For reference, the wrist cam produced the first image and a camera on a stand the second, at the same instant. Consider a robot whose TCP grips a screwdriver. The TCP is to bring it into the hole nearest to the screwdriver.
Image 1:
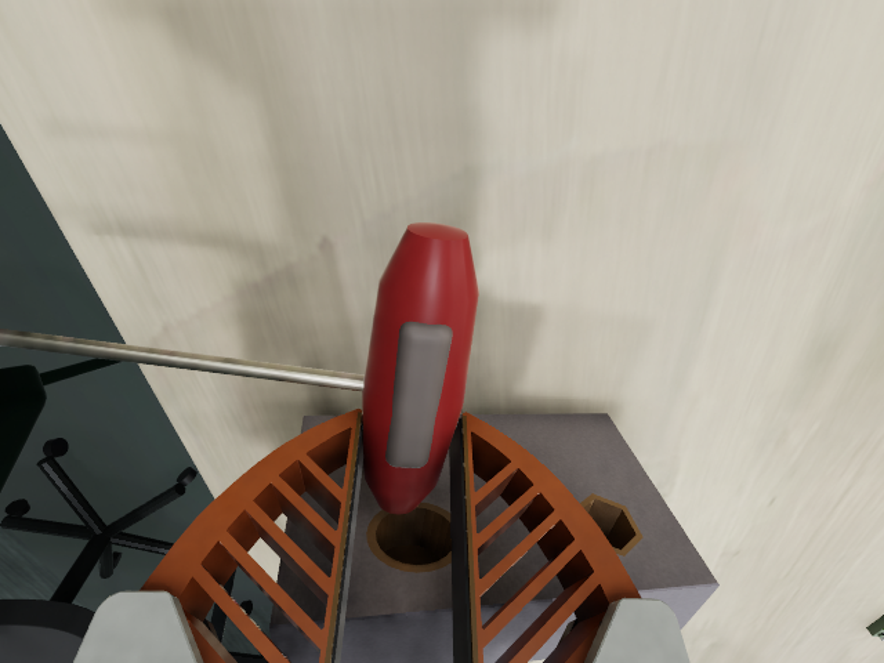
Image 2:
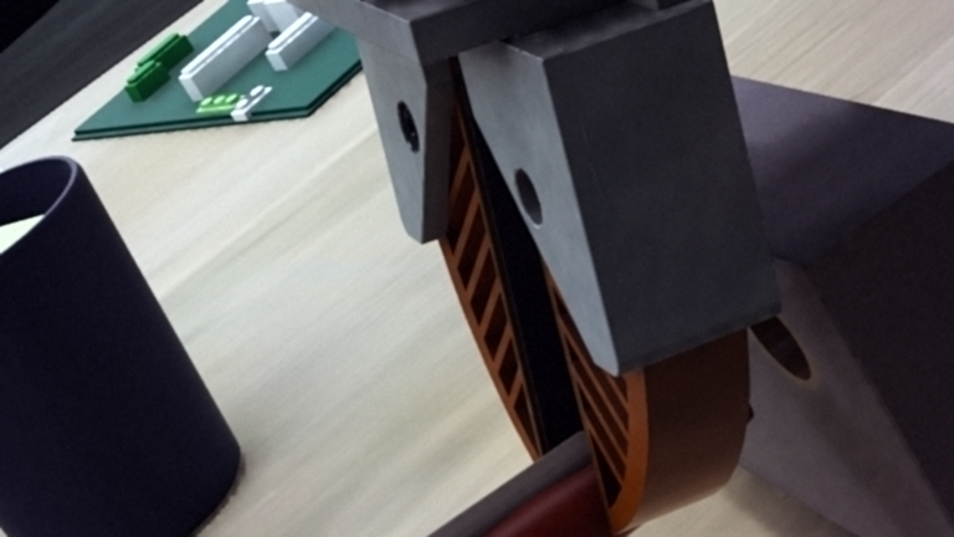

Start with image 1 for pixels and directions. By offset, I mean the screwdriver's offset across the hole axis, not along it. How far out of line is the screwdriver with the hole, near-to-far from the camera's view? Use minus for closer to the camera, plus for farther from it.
+1.5 mm

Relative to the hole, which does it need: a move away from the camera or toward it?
toward
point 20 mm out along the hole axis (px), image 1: [423, 492]
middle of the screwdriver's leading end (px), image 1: [397, 502]
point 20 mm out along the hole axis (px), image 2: [683, 397]
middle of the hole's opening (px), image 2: [772, 334]

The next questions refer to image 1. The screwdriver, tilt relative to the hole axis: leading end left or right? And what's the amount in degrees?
left, 1.1°
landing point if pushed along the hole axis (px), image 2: [794, 354]
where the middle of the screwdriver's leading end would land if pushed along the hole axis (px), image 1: [394, 527]
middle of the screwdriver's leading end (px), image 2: [741, 392]
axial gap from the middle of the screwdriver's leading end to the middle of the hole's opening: 11.9 mm

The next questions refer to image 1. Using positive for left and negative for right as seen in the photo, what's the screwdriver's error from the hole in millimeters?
+6.9 mm

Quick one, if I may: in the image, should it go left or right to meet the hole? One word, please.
right
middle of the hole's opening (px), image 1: [416, 534]
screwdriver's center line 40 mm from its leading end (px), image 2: [555, 519]
